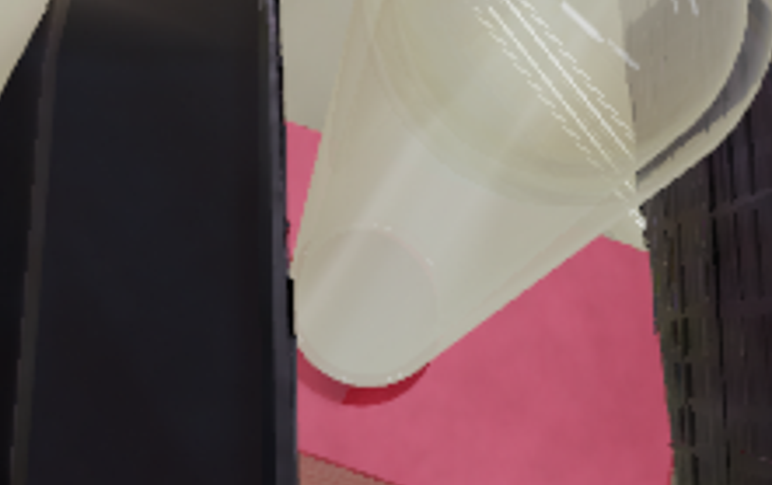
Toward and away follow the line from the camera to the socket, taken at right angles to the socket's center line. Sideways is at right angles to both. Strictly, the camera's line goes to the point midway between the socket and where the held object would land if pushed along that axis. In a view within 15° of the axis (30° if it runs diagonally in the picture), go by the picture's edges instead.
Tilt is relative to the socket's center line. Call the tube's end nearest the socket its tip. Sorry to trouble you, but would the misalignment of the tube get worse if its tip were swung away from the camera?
Yes
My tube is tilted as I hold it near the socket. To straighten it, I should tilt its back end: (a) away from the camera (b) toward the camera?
a
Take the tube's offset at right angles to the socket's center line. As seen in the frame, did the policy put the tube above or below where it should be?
Above
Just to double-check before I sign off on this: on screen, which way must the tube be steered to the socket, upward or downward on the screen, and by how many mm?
Downward, 1 mm
